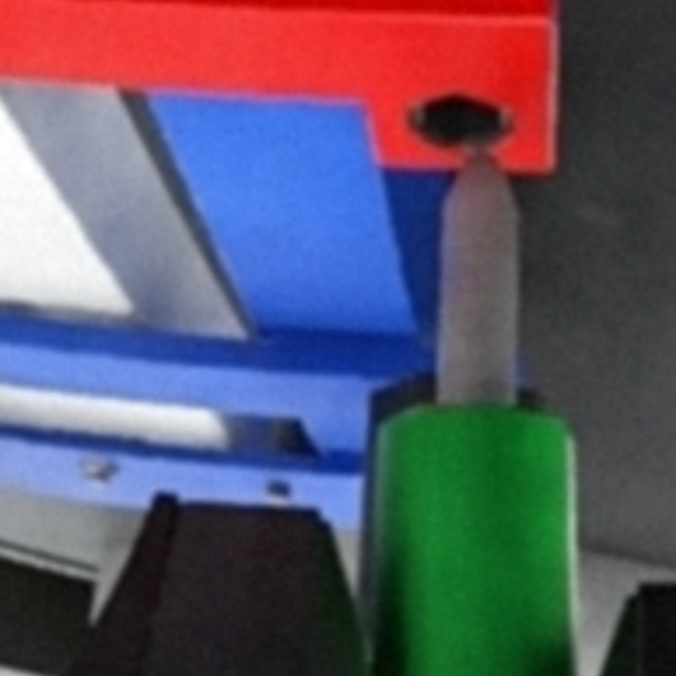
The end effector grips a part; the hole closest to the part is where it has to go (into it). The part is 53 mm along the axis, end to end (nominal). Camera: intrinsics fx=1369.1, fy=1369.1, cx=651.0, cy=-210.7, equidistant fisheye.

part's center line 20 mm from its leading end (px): (477, 378)
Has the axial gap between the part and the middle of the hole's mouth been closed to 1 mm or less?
no
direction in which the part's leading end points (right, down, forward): [-0.04, -0.72, 0.69]
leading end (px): (481, 156)
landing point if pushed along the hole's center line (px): (483, 125)
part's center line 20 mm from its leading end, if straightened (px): (471, 377)
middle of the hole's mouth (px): (459, 125)
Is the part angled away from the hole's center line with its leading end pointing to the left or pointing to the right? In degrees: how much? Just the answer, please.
1 degree left
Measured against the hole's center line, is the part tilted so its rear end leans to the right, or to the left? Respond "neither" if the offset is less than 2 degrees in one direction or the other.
neither
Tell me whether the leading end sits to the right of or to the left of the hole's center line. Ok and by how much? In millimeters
2 mm right
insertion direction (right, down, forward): [-0.02, -0.71, 0.70]
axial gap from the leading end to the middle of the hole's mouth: 3 mm
